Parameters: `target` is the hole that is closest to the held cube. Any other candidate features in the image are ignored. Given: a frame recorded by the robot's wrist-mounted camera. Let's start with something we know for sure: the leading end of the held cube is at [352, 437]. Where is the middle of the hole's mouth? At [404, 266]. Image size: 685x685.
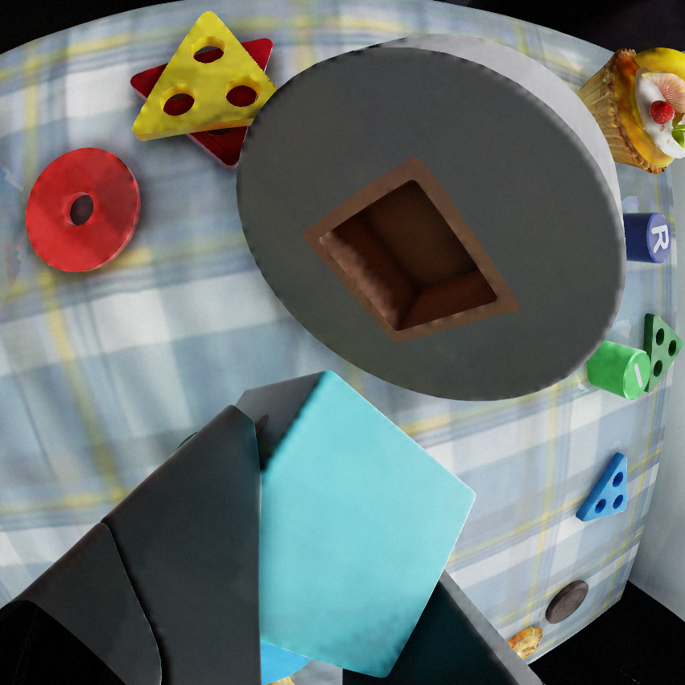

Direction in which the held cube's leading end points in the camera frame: [0.46, -0.77, 0.44]

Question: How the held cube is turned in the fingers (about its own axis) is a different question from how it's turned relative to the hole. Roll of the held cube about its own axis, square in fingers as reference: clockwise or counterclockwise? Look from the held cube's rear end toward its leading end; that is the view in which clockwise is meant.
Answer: Counterclockwise

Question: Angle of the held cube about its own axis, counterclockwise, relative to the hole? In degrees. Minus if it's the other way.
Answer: 3

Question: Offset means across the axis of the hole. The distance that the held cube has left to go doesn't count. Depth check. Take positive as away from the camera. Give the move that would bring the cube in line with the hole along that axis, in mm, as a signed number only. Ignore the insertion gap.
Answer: +5.1

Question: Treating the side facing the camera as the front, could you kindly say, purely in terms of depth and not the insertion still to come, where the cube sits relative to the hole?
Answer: In front of it
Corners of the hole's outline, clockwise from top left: [317, 239], [413, 177], [499, 300], [396, 332]
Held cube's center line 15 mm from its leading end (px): [304, 522]
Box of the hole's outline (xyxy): [317, 177, 499, 332]

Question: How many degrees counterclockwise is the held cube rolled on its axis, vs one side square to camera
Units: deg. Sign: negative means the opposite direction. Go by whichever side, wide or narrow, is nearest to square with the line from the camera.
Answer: -29
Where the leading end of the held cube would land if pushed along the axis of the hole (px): [444, 271]

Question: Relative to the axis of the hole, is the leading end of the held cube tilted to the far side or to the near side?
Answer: Near side
